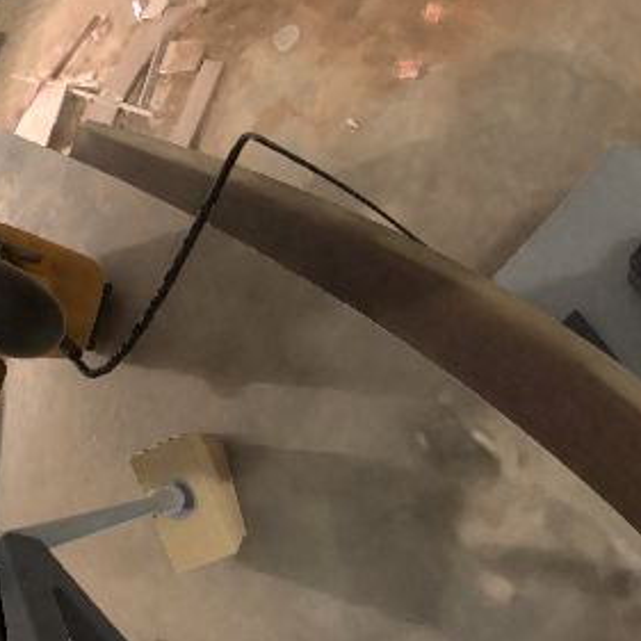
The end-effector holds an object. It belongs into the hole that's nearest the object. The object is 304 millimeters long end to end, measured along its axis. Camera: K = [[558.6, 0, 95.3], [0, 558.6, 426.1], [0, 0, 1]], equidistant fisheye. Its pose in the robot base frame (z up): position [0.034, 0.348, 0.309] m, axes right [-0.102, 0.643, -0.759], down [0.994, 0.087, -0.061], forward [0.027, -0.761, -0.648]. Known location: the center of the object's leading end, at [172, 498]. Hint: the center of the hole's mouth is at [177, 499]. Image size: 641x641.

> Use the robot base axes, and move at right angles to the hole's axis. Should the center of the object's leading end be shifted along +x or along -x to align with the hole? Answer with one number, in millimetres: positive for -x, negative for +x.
-0.9

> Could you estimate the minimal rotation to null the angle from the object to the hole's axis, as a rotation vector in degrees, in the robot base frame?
[-2, 3, -2]

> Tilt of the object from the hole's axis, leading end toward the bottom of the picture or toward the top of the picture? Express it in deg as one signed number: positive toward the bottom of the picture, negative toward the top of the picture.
3.9

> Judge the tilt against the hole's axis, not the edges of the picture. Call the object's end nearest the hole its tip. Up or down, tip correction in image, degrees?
Up 3.9°

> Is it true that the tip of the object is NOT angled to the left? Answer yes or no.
yes

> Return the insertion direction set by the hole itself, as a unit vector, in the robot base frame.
[0.01, -0.51, -0.86]

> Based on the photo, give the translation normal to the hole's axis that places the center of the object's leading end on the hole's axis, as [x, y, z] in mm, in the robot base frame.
[0.9, 1.8, -1.1]

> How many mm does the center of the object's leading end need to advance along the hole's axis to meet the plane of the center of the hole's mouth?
Can't tell exactly when looking along the axis: probably 0 to 24 mm. A look from the side would help.

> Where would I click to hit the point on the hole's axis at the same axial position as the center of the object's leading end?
[176, 500]

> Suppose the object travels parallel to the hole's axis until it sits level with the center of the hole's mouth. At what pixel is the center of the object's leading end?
[174, 497]

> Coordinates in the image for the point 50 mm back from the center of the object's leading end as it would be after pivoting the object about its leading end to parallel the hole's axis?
[152, 509]
